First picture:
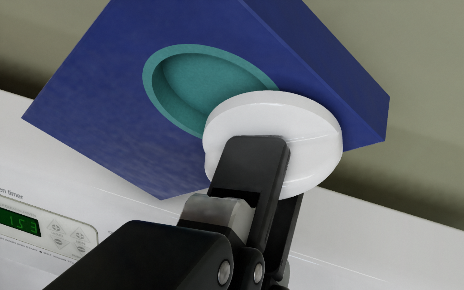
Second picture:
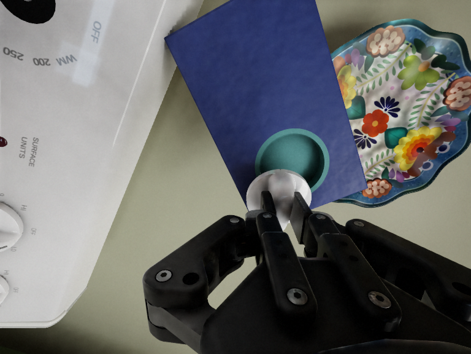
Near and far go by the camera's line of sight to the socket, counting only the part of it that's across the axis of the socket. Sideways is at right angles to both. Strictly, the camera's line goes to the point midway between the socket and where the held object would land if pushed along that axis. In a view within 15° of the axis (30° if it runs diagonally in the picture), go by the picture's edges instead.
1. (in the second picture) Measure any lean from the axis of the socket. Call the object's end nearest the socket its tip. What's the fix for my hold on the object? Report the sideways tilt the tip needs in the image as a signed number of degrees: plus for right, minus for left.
-5°
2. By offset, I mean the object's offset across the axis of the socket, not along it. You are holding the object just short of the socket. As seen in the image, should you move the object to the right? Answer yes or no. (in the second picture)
Yes
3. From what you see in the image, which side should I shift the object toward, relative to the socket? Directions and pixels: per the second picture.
The right
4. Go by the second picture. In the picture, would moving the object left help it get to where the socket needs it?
No
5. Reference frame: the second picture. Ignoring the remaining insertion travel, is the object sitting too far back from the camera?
Yes.
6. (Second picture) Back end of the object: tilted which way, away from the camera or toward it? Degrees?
Away from the camera, 9°
